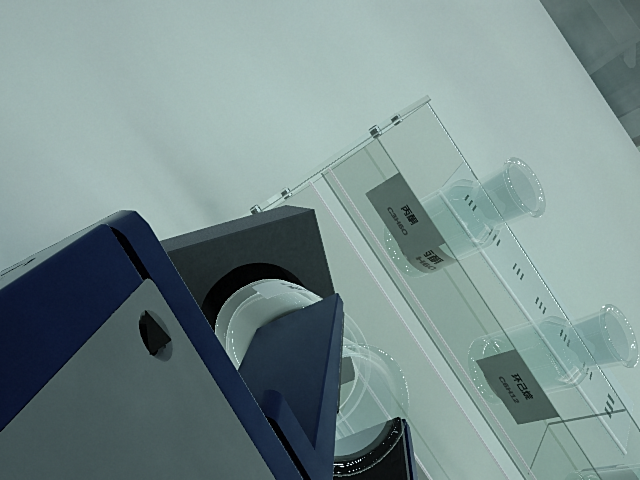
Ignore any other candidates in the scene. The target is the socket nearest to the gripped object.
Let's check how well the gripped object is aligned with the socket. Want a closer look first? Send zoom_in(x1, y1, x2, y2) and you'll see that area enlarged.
zoom_in(150, 210, 370, 430)
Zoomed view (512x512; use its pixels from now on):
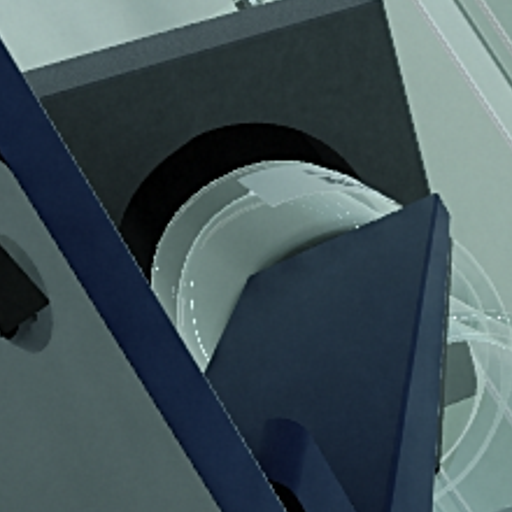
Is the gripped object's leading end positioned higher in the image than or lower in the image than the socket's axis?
lower
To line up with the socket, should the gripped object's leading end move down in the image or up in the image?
up
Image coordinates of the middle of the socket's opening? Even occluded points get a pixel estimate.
(251, 257)
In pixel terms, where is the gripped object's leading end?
(274, 281)
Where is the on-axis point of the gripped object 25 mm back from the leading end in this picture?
(312, 319)
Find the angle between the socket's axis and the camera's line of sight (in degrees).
18.3
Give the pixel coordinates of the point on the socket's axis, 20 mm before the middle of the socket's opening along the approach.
(278, 284)
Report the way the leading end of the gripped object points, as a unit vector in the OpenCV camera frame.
[-0.32, -0.09, 0.94]
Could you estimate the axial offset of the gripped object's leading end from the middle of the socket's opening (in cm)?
0.3
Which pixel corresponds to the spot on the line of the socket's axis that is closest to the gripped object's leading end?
(255, 261)
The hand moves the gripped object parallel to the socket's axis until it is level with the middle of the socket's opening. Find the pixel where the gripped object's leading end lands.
(270, 277)
